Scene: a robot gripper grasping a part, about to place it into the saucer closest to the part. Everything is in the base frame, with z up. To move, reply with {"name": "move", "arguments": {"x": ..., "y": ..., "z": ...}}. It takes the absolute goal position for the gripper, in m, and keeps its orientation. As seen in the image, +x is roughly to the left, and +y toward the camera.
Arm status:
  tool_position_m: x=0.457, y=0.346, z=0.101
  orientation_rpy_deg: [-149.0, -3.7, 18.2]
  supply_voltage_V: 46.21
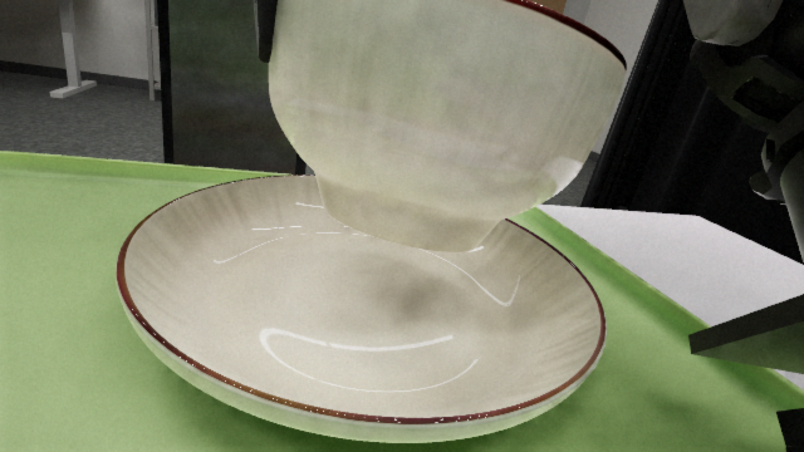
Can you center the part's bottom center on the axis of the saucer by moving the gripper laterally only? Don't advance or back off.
{"name": "move", "arguments": {"x": 0.465, "y": 0.333, "z": 0.101}}
